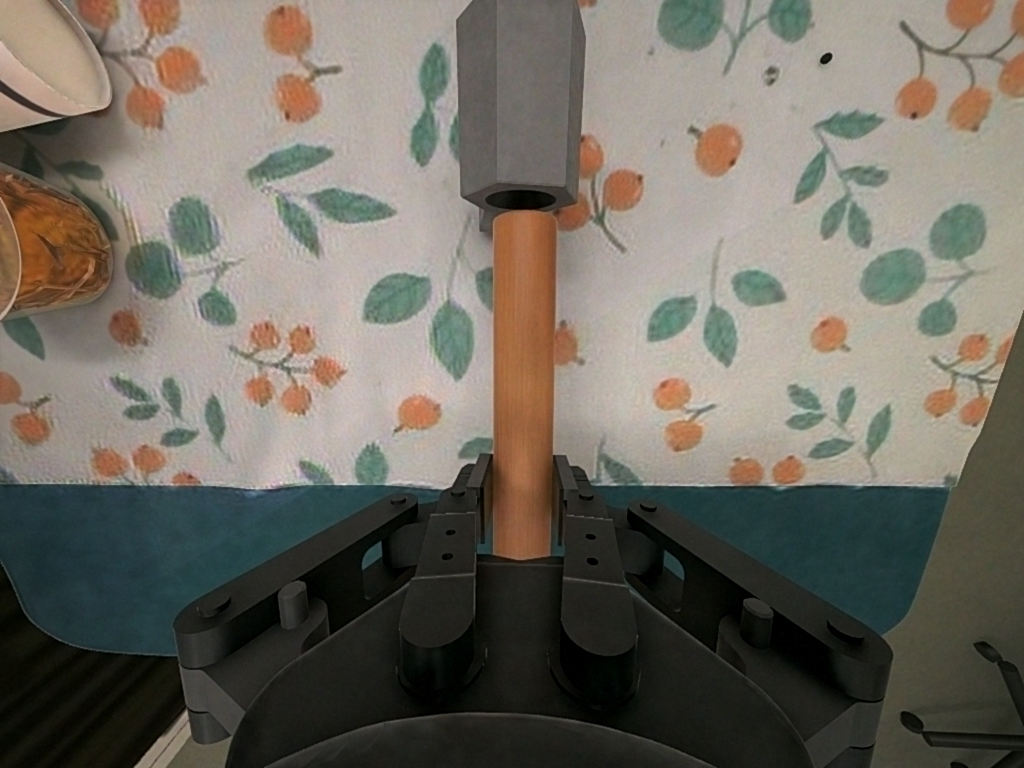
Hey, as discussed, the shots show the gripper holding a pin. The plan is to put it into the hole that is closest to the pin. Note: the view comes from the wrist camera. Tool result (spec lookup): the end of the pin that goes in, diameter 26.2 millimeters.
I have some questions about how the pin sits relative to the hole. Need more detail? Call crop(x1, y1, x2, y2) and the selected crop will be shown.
crop(370, 180, 680, 490)
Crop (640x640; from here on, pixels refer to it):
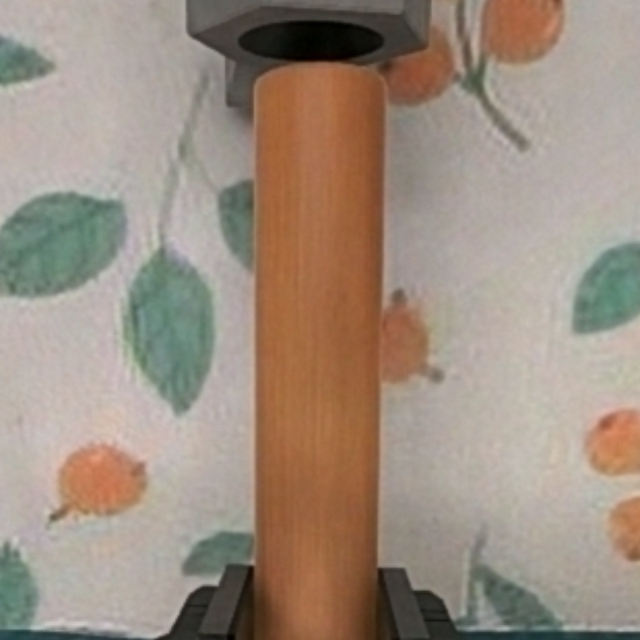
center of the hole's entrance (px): (311,43)
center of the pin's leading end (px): (320,83)
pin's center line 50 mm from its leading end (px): (317,346)
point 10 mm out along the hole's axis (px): (310,100)
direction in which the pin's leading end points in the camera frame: [0.01, -0.99, -0.16]
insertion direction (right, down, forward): [0.01, -0.97, -0.24]
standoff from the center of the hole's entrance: 6.7 mm
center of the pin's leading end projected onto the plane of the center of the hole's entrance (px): (320,44)

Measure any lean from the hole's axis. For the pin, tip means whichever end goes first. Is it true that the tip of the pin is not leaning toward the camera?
Yes

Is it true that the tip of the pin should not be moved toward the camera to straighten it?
No

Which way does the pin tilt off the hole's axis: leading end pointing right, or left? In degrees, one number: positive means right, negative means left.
0

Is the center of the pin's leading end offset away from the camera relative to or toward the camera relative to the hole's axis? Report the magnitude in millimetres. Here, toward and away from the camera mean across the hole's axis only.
away, 1.0 mm
